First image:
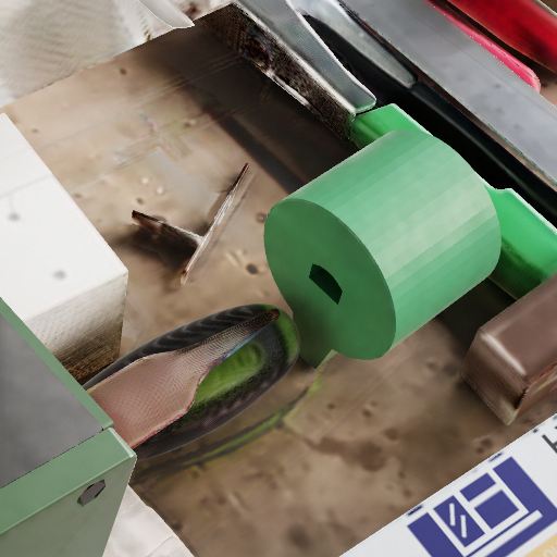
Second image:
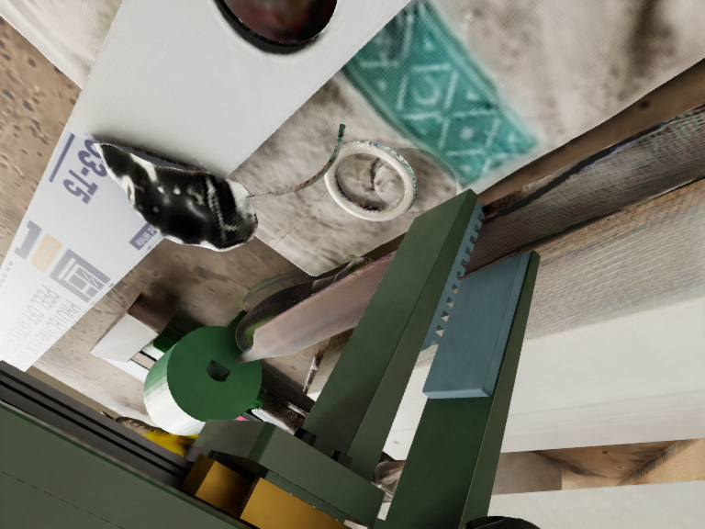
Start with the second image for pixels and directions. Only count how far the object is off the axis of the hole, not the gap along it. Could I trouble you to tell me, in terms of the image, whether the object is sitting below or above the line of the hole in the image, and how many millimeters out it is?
Above, 2.6 mm

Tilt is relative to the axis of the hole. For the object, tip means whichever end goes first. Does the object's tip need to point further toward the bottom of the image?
Yes

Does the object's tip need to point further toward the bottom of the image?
Yes

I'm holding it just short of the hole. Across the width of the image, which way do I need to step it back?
To the left.

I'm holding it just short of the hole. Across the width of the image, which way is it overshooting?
To the right.
